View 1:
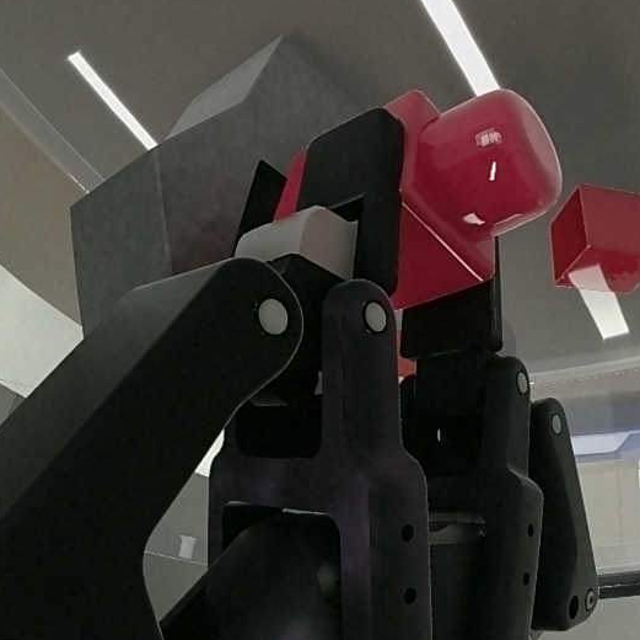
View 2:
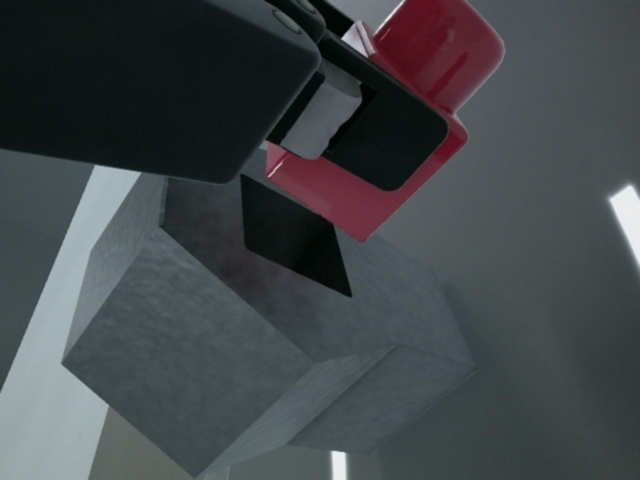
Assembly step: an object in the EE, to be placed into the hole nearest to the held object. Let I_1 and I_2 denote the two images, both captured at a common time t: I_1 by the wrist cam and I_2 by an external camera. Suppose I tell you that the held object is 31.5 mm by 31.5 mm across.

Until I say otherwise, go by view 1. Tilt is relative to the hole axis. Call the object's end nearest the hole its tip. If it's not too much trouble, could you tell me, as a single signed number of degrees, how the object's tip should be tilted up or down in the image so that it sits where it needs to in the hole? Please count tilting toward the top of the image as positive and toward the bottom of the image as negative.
+2°

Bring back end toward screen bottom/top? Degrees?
Toward screen bottom, 2°

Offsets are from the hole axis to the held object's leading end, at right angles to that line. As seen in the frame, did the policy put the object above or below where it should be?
Below

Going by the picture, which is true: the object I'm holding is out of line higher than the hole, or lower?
lower

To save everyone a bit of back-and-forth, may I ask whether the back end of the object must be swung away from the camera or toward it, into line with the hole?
Toward

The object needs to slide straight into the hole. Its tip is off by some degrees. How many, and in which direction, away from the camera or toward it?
2 degrees, toward the camera.

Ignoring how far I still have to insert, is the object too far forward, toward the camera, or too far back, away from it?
It's too far forward.

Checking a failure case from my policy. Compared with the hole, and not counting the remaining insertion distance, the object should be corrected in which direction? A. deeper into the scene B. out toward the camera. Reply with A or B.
A

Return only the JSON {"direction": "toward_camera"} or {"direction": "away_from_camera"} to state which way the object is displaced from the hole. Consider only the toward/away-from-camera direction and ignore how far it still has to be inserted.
{"direction": "toward_camera"}

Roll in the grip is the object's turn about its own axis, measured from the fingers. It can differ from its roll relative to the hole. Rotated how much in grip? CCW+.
-10°

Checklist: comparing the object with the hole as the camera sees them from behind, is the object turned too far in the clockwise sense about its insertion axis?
Yes

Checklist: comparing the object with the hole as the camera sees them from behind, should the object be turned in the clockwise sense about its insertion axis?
No

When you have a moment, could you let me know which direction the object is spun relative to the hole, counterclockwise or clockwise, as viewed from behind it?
Clockwise
